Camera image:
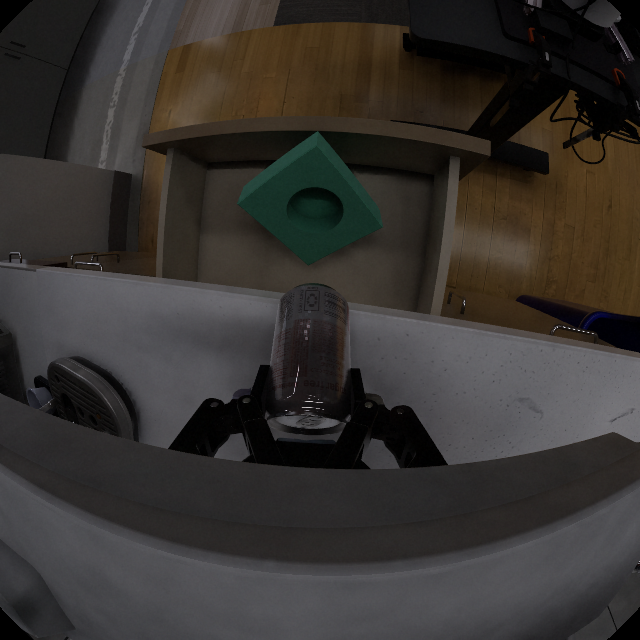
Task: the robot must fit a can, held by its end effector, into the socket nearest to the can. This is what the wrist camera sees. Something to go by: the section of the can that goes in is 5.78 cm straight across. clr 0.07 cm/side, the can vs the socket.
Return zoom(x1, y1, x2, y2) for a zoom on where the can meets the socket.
zoom(150, 130, 540, 520)
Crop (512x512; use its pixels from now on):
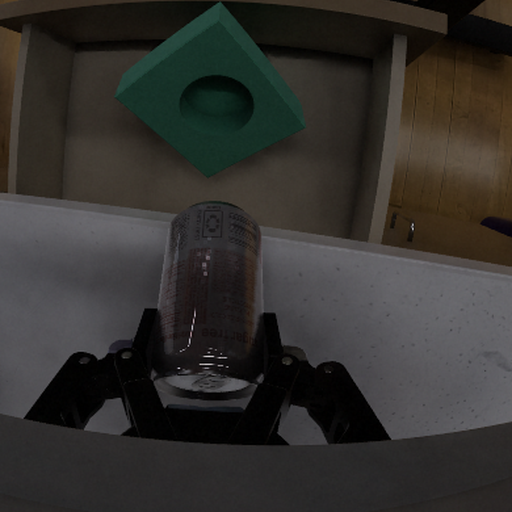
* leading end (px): (215, 224)
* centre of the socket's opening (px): (216, 106)
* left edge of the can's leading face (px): (178, 222)
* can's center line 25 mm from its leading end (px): (213, 257)
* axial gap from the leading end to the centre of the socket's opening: 106.1 mm
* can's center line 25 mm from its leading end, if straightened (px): (214, 257)
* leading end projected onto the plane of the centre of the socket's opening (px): (219, 121)
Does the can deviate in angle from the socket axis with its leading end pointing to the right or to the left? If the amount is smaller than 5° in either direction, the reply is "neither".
neither
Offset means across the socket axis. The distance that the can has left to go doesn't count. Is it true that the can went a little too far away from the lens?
Yes
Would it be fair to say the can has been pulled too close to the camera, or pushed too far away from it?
pushed
